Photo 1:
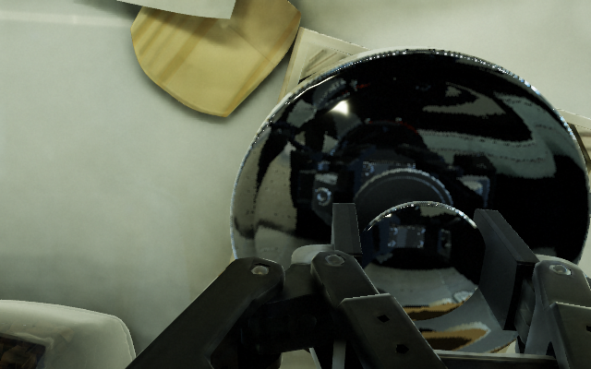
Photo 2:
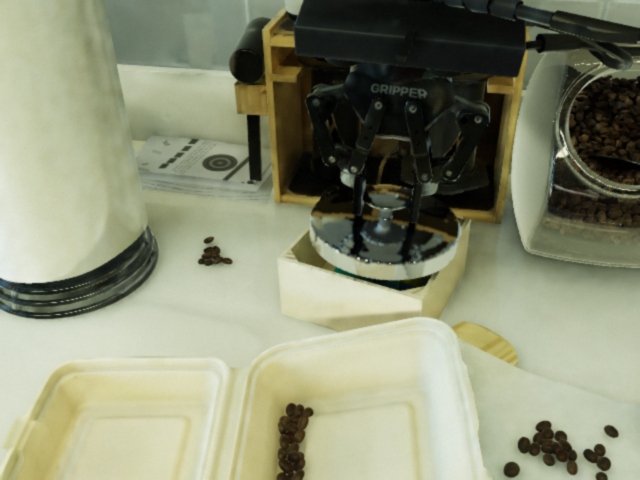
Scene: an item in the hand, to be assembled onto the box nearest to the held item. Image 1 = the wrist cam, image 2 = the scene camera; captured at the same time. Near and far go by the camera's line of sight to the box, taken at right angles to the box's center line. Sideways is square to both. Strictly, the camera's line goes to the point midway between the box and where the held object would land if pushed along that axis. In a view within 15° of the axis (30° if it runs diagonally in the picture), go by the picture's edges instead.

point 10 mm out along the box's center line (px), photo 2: [378, 228]
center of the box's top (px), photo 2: [377, 237]
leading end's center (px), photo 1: [399, 215]
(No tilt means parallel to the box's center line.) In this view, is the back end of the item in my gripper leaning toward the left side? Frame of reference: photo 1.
Yes
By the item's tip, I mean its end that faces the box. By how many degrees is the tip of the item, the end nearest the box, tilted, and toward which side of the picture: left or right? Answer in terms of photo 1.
4° to the right
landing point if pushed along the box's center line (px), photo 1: [394, 205]
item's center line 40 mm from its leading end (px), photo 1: [418, 265]
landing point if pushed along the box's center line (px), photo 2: [382, 245]
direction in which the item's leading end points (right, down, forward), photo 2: [-0.04, 0.83, 0.55]
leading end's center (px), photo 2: [383, 235]
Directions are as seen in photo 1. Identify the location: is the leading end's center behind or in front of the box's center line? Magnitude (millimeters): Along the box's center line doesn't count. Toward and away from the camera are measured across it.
in front, 13.1 mm
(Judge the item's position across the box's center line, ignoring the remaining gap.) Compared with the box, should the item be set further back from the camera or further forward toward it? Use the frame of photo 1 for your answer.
Further back
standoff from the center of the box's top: 10.7 mm
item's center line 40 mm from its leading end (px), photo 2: [387, 195]
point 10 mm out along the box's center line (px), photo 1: [411, 242]
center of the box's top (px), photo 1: [405, 232]
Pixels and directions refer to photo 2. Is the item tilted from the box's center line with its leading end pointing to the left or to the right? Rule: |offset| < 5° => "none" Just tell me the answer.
none
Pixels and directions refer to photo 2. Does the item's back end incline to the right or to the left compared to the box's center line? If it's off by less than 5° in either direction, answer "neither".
neither
